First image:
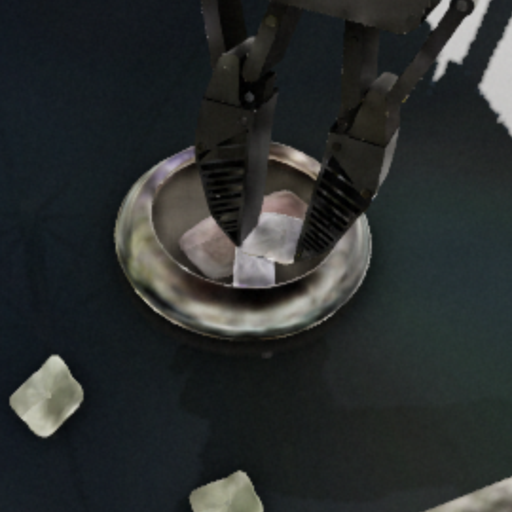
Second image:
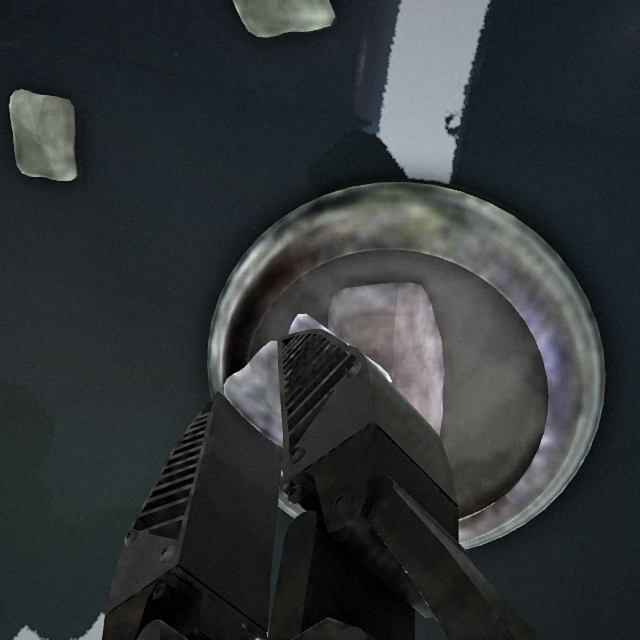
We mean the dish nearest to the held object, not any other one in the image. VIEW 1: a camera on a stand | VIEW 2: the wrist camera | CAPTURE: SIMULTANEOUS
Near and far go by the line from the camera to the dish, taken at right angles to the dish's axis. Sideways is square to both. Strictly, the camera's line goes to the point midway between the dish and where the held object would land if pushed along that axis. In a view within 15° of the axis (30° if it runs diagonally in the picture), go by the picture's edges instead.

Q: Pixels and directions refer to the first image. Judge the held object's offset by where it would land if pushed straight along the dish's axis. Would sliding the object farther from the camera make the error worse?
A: No
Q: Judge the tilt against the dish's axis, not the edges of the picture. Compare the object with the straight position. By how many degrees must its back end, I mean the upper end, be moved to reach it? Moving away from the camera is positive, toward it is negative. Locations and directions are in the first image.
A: -8°
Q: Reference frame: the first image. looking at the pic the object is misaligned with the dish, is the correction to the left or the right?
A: to the left
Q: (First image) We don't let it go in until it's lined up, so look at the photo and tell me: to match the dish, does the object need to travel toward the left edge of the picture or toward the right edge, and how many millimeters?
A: Toward the left edge, 15.2 mm
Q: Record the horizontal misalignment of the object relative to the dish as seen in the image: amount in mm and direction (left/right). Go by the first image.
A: 15.2 mm right
